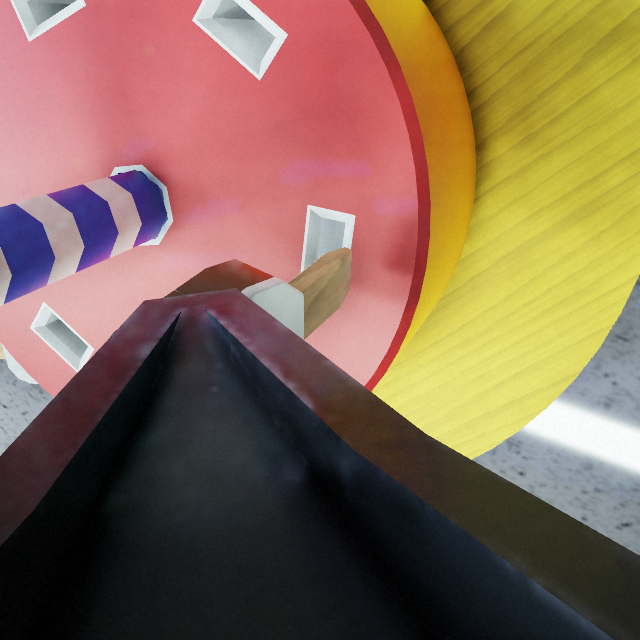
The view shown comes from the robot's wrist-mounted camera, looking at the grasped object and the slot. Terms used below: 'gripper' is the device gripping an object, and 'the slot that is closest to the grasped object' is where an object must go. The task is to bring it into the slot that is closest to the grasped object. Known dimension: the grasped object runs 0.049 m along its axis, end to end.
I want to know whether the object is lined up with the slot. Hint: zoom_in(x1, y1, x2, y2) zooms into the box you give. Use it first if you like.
zoom_in(270, 170, 510, 410)
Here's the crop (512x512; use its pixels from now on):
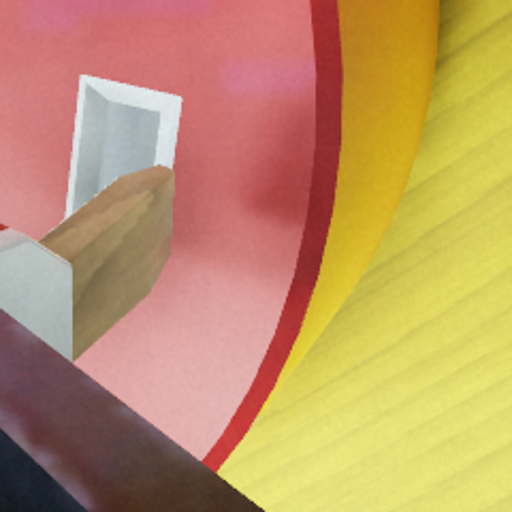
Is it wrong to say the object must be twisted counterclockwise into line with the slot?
No
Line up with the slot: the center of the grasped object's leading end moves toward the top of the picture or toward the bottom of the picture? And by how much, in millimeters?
0.0 mm
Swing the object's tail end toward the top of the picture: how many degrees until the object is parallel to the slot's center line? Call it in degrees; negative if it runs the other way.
14
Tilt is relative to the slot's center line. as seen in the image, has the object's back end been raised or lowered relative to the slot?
it's been lowered.
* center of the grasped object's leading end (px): (166, 209)
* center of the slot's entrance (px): (119, 176)
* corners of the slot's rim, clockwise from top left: (92, 91), (166, 108), (146, 259), (75, 240)
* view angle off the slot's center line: 27°
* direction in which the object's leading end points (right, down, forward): [0.58, -0.52, 0.62]
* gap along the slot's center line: 6.2 mm
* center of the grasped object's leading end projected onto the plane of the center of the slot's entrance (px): (195, 185)
